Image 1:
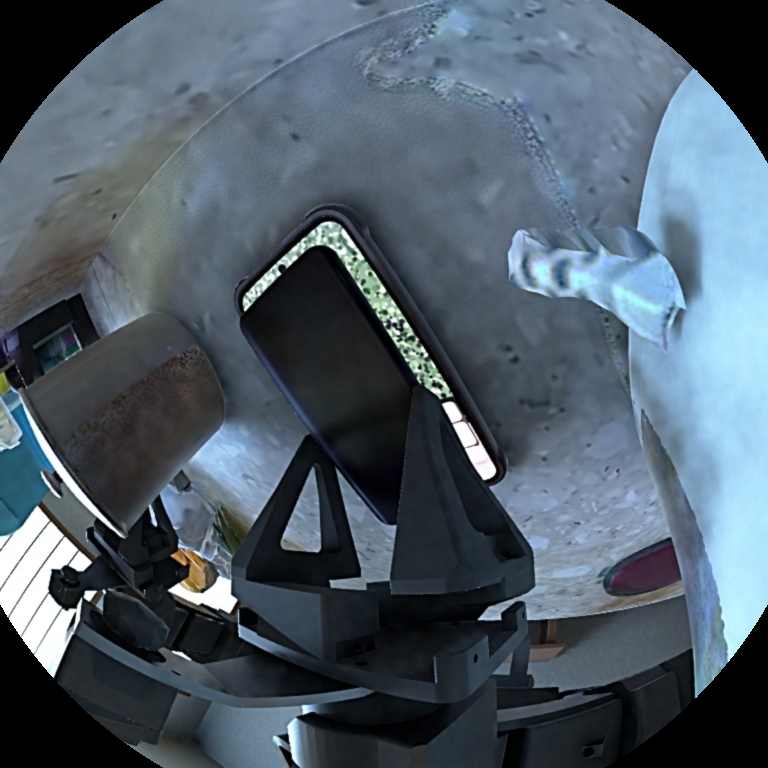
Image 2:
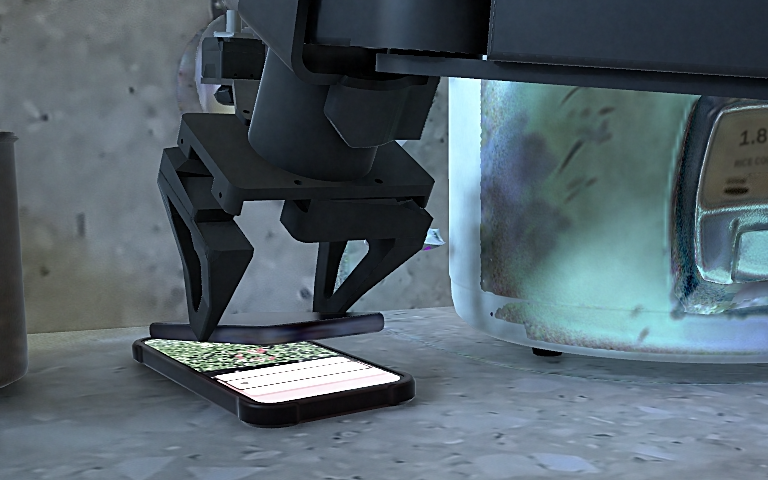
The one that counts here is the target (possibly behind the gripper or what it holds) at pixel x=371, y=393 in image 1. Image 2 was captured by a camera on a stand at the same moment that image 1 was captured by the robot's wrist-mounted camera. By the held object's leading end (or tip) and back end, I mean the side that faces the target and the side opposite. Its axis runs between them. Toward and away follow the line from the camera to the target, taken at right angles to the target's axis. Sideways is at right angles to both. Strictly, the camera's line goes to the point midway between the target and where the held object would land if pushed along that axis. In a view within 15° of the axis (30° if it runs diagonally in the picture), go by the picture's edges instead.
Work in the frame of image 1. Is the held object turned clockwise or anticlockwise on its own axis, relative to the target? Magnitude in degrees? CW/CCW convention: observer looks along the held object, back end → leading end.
anticlockwise, 2 degrees
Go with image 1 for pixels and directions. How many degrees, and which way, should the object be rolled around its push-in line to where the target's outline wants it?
2° clockwise.
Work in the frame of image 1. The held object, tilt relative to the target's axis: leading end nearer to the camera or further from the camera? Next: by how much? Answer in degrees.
further, 4 degrees
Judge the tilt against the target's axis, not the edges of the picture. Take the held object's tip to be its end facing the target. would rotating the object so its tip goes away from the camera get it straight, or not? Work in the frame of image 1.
no
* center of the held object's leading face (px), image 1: [363, 407]
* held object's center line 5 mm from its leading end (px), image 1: [359, 412]
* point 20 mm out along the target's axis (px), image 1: [357, 418]
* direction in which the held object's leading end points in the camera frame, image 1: [0.34, -0.42, 0.84]
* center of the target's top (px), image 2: [260, 357]
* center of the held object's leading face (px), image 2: [258, 335]
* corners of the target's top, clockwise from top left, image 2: [124, 340], [261, 323], [426, 377], [259, 406]
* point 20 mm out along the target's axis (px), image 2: [259, 318]
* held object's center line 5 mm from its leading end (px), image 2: [258, 325]
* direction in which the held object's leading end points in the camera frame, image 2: [0.08, 1.00, -0.02]
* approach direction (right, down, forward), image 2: [0.02, 0.99, 0.10]
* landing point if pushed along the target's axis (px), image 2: [259, 357]
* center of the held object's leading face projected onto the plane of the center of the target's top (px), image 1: [370, 393]
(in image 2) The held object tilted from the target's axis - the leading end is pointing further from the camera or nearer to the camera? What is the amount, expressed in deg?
nearer, 7 degrees
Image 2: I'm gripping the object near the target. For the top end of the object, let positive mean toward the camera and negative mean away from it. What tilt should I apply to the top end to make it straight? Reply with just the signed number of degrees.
7
